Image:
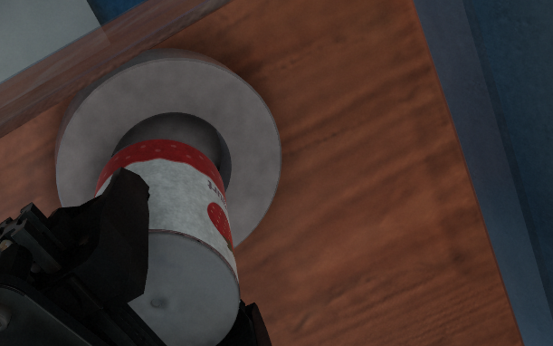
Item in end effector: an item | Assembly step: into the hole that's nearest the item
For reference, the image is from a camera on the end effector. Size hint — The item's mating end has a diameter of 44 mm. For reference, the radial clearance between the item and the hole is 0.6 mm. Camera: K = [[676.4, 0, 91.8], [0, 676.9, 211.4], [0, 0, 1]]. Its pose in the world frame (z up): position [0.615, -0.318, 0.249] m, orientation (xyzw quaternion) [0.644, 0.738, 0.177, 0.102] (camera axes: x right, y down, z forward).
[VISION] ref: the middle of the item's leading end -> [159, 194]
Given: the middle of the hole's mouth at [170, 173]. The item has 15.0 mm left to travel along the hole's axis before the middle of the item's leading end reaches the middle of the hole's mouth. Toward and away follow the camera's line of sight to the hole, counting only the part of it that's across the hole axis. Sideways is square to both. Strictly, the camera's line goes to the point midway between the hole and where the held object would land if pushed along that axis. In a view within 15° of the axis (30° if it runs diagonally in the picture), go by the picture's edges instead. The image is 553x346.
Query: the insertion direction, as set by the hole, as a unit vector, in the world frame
[0.00, 0.00, -1.00]
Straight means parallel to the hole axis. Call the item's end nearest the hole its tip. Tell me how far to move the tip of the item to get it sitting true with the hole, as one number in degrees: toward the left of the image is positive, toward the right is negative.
12°
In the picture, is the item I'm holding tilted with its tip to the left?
No
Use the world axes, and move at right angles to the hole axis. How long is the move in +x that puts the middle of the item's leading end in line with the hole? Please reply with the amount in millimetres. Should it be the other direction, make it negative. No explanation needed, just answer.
-3.2
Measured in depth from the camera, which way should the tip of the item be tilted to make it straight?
Away from the camera
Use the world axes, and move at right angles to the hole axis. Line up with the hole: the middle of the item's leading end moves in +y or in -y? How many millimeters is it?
6.0 mm +y
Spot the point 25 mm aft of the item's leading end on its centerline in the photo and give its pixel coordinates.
[158, 233]
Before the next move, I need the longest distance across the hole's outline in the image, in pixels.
125
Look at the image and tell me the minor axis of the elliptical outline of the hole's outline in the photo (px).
114
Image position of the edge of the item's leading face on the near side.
[132, 142]
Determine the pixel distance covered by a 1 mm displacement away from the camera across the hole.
2.5
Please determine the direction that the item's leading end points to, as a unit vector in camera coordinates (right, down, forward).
[0.10, -0.51, 0.86]
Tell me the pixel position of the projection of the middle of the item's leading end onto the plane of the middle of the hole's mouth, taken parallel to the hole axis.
[152, 179]
